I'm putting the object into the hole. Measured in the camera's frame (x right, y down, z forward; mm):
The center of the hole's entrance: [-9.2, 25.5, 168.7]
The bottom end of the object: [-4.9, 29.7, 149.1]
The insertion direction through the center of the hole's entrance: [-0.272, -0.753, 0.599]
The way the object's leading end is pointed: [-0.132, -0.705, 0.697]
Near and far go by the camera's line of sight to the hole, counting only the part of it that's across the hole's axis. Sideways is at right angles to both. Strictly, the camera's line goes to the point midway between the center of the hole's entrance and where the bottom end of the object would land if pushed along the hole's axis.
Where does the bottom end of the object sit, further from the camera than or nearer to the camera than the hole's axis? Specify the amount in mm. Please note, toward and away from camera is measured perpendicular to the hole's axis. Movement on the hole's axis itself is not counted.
Nearer, 12.6 mm

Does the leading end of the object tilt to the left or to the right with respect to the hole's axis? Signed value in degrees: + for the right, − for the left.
7

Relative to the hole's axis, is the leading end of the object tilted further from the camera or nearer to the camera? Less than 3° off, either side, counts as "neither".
Further
